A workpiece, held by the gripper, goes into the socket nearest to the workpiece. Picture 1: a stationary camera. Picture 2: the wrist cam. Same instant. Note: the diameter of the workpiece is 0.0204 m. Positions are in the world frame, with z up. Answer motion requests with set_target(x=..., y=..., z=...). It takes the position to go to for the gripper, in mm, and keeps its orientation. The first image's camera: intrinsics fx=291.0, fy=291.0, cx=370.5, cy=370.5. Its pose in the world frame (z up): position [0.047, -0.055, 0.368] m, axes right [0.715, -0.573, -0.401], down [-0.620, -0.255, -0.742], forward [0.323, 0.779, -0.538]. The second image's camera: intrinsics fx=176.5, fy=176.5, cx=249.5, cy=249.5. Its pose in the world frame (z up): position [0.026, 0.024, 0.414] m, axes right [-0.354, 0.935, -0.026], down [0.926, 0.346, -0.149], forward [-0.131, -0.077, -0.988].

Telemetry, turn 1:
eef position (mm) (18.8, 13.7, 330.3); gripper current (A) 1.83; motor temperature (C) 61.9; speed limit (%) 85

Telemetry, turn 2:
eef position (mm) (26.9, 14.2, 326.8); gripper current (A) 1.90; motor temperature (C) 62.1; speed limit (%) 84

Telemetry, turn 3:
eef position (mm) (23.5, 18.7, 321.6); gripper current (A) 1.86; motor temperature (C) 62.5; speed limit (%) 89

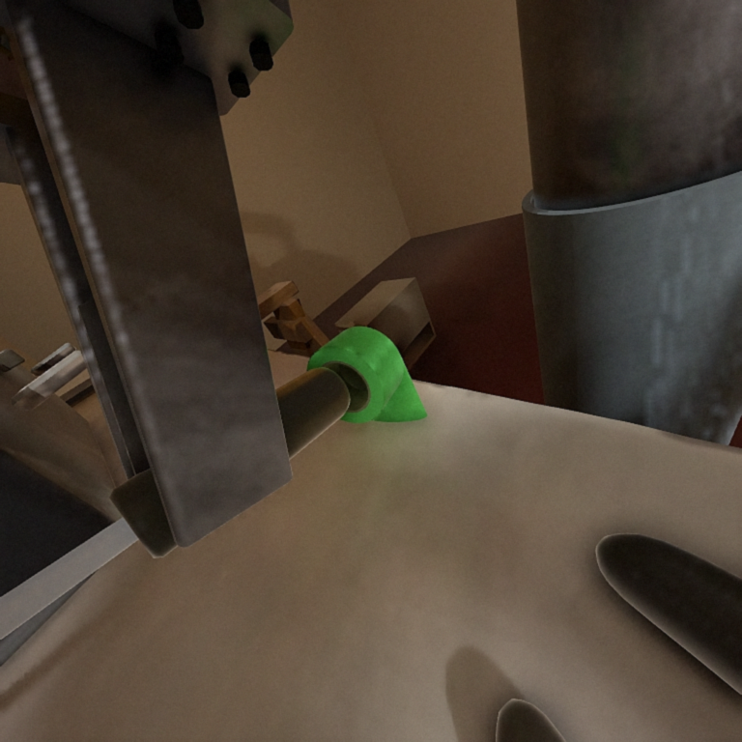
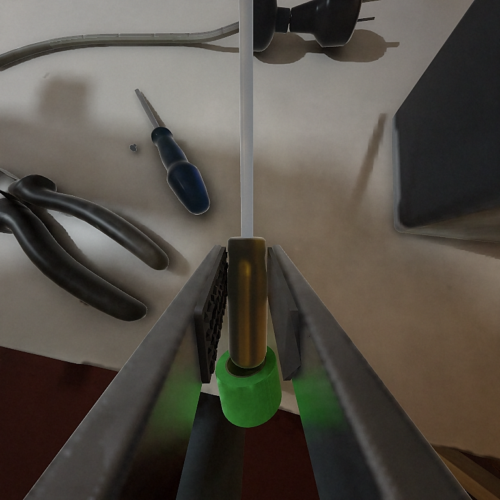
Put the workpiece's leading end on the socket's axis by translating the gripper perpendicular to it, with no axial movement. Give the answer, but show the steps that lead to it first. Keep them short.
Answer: Now at (23.5, 18.7, 321.6)
Move by (0.4, -1.7, -1.9)
x: 23.5 + 0.4 = 23.9
y: 18.7 - 1.7 = 17.0
z: 321.6 - 1.9 = 319.7
So: set_target(x=23.9, y=17.0, z=319.7)

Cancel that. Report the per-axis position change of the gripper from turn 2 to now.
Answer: (-3.4, 4.5, -5.2)
